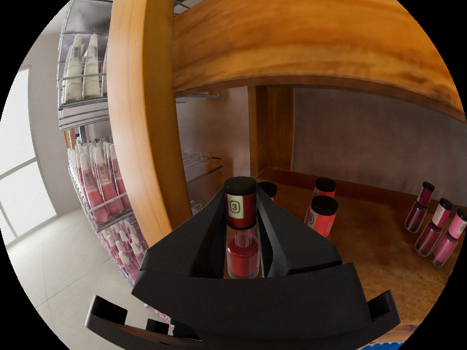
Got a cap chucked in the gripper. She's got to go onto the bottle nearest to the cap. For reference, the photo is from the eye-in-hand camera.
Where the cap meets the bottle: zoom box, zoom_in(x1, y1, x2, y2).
zoom_in(190, 160, 290, 260)
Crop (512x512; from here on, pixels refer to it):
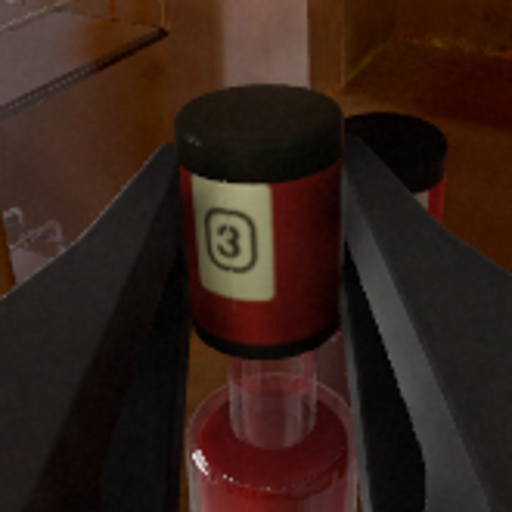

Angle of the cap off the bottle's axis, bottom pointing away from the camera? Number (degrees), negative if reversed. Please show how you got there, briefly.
If it were straight, the cap would be seen about 51° from end-on
It's seen about 55° from end-on
Its rear end leans 55 - 51 = 4° farther from the camera, so its bottom points closer to the camera
=> -4

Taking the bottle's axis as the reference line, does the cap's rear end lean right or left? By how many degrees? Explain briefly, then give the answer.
Bottom at [266, 315]
30 mm back along its center line: [258, 122]
If it were straight, that would be at [262, 129]
The difference has a component of 4.0 px left
At about 7.82 px/mm, that's 4.0 / 7.82 = 0.5 mm
Its rear end leans asin(0.5 / 30) = 1° that way, so its bottom points right
=> left, 1°

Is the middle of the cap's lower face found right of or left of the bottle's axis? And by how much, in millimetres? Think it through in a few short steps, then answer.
Bottom at [266, 315], bottle at [272, 367]
Gap along the axis ≈ 8.7 mm
Pushed straight on, it lands at [267, 359]
Its miss has a component of 4.3 px left
Scale that way ≈ 6.71 px/mm
Offset = 4.3 / 6.71 = 0.6 mm
=> left, 0.6 mm

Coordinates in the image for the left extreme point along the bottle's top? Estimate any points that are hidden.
[227, 367]

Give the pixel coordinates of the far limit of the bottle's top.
[271, 338]

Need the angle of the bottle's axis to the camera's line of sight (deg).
47°

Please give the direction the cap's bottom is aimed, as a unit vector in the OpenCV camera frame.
[0.06, 0.95, 0.31]

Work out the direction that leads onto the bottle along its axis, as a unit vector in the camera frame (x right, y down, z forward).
[0.04, 0.92, 0.39]

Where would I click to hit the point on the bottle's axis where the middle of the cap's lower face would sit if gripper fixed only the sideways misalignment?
[271, 322]
